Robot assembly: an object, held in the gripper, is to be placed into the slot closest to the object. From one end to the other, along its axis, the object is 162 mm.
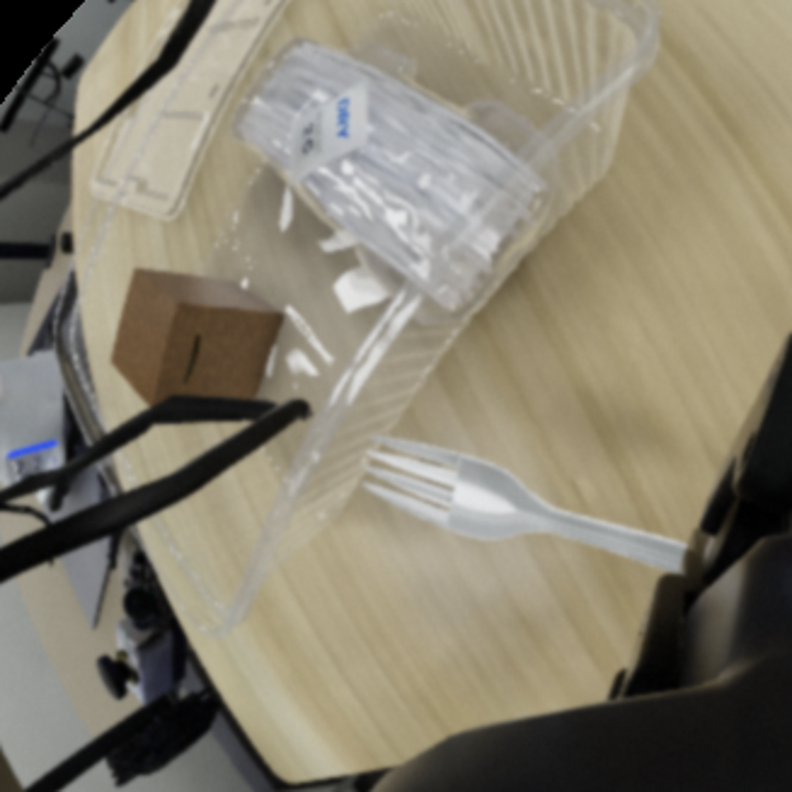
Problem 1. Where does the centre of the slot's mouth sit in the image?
(193, 359)

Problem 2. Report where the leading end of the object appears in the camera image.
(365, 459)

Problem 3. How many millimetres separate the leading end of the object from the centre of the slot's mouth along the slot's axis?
123.8 mm

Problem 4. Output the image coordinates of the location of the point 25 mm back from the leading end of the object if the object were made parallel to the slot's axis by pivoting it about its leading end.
(418, 497)

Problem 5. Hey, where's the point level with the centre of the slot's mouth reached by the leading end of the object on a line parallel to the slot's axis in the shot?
(192, 327)

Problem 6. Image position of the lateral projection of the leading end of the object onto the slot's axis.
(360, 495)

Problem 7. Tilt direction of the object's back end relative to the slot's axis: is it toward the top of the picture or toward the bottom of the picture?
up

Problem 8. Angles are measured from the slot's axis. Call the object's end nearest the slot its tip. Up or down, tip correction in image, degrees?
Up 14°

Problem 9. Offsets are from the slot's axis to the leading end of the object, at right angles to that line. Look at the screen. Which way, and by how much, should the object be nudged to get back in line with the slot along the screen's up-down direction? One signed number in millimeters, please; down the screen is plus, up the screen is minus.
+11.3 mm

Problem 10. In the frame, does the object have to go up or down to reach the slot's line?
It has to go down in the frame.

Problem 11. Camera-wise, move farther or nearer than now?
Farther

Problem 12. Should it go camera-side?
No.
